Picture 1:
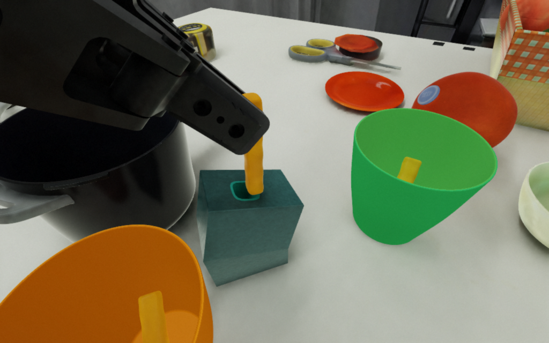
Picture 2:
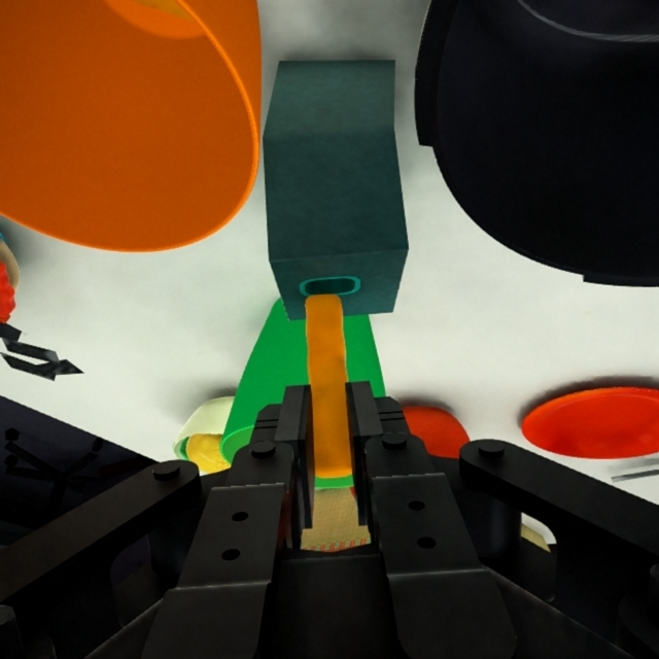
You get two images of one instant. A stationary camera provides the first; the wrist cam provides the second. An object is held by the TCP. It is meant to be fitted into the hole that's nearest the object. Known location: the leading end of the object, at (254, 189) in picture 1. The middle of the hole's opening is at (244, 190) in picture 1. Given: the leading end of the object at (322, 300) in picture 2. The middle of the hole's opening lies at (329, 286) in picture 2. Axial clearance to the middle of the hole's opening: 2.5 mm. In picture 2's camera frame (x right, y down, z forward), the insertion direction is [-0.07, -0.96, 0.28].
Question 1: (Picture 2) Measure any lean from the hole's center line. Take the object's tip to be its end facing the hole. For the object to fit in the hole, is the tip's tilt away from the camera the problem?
Yes

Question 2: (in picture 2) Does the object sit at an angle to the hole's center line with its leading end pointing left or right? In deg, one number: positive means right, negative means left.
1

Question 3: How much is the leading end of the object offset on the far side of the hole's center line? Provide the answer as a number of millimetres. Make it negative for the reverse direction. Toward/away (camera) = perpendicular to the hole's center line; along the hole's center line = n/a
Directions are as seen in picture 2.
5

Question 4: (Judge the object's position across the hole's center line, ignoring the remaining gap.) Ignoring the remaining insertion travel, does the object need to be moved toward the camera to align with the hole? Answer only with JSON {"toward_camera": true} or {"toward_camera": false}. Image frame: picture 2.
{"toward_camera": true}
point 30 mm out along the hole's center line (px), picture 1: (253, 144)
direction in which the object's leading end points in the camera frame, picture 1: [-0.02, 0.80, 0.60]
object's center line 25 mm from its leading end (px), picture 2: (327, 372)
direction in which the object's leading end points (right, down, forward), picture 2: [-0.06, -0.88, 0.48]
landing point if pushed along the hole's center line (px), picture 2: (322, 292)
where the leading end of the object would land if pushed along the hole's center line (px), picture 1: (253, 192)
